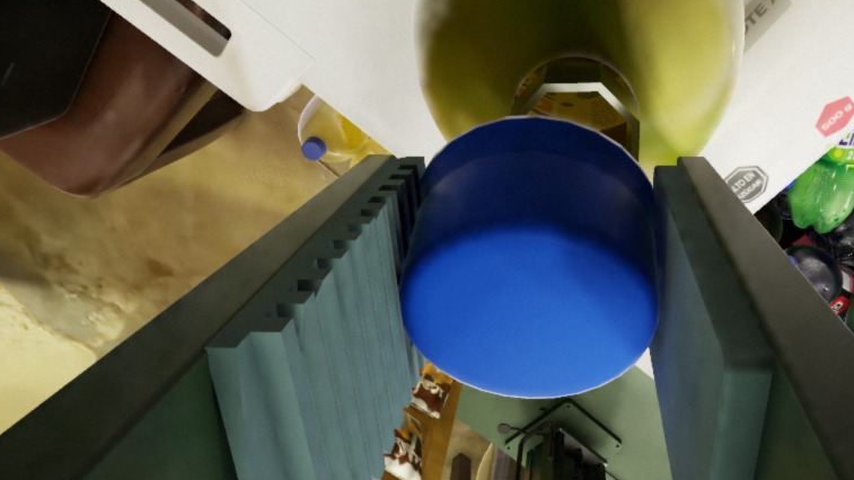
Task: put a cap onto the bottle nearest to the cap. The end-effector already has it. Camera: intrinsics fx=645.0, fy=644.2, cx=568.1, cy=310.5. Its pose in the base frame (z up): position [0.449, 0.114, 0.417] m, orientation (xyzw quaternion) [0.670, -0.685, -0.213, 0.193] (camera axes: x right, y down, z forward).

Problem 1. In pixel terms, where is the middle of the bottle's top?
(572, 150)
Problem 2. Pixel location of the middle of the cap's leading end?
(536, 223)
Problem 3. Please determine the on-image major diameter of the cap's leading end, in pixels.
241 px
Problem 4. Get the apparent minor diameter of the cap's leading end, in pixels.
190 px
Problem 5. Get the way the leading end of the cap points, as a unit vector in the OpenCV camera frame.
[0.02, -0.73, 0.69]
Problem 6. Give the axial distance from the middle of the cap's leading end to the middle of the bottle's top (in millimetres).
36 mm
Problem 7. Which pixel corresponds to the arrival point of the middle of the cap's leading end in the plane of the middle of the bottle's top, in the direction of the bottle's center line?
(549, 135)
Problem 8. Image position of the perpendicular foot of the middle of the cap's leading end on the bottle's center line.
(568, 242)
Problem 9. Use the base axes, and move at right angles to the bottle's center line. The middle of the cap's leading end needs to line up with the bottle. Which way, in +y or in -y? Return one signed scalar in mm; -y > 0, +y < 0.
+4
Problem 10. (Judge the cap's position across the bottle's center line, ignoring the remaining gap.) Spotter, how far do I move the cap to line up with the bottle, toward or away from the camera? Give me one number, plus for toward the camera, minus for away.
-2 mm
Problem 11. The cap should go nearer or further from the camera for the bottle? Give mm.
Further, 2 mm.
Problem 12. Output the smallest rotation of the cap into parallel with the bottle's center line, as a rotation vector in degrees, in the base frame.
[0, 13, 0]
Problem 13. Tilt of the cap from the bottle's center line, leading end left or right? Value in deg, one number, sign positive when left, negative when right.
+1
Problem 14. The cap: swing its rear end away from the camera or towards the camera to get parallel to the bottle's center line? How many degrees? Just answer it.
towards, 13°
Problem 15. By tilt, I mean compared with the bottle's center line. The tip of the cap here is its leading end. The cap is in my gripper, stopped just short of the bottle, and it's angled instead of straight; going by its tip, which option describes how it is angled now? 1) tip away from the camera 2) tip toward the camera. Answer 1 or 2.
2
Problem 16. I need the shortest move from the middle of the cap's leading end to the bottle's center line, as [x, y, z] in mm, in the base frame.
[-2.8, -4.1, 0.0]
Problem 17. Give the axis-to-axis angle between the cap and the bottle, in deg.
13°
